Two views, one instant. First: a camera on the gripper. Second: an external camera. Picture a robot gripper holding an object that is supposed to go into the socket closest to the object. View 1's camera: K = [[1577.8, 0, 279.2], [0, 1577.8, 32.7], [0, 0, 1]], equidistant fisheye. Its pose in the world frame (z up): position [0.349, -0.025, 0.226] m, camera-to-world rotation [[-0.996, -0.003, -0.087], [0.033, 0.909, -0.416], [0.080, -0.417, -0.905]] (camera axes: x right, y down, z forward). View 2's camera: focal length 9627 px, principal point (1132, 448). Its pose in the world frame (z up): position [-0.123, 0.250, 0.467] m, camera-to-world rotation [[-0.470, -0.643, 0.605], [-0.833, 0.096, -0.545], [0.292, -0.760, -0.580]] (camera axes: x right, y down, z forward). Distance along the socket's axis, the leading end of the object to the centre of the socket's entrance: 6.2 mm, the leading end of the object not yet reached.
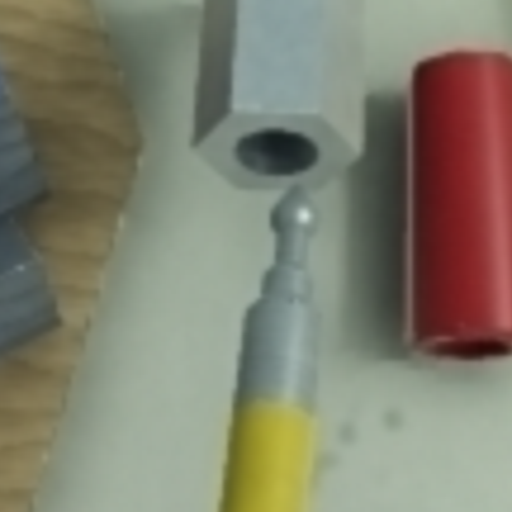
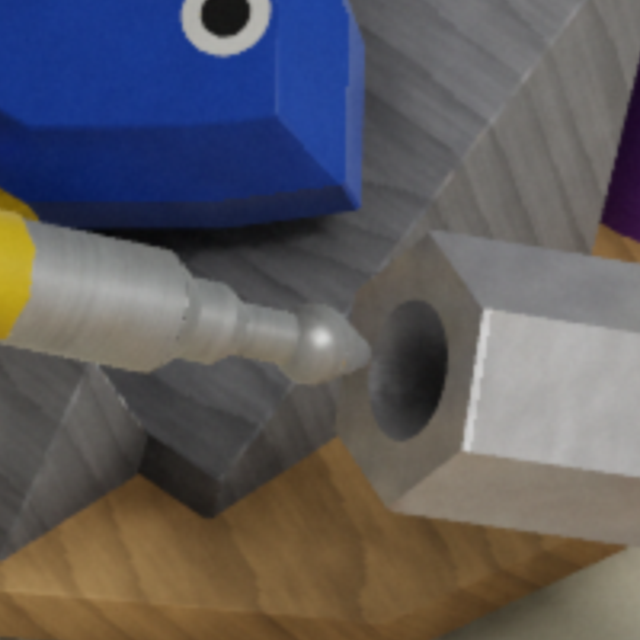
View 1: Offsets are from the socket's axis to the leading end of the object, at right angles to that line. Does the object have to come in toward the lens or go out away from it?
out

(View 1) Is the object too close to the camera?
Yes.

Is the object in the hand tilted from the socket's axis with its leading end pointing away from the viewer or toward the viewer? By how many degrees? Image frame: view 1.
away, 1 degree

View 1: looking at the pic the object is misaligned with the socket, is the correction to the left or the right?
to the left
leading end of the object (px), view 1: (299, 187)
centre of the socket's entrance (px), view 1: (276, 153)
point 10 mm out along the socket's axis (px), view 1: (272, 224)
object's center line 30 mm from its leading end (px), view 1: (272, 418)
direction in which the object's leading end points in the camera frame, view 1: [0.10, -0.78, 0.61]
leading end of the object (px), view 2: (365, 355)
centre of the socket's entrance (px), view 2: (408, 370)
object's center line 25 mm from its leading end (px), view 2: (65, 292)
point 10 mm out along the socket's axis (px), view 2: (292, 352)
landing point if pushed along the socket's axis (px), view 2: (436, 366)
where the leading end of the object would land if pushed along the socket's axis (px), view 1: (300, 143)
